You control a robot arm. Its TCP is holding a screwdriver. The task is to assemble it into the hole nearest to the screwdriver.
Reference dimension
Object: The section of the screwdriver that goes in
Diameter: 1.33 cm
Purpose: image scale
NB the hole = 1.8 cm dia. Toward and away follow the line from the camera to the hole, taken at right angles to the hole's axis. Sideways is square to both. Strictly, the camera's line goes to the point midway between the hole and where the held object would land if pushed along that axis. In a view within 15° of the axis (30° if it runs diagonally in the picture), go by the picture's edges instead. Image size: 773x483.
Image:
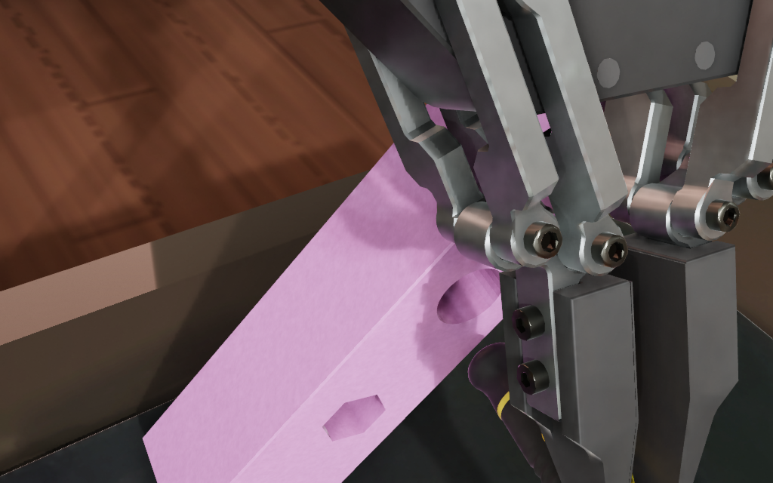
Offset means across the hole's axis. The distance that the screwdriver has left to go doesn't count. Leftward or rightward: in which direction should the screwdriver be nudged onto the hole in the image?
Rightward

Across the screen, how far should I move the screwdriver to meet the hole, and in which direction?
5.2 mm to the right

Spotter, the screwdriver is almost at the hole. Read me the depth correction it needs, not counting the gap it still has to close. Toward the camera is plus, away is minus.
+8.3 mm

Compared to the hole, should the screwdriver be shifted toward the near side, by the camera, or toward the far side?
Toward the near side, 8.3 mm.

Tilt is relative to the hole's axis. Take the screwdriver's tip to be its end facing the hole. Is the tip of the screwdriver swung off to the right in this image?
No.

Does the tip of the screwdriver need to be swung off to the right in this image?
Yes.

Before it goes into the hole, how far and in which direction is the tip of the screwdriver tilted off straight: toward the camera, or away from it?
3° away from the camera

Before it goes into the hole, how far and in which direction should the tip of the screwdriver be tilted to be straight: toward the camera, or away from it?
3° toward the camera

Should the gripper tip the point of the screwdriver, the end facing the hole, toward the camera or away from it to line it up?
Toward the camera
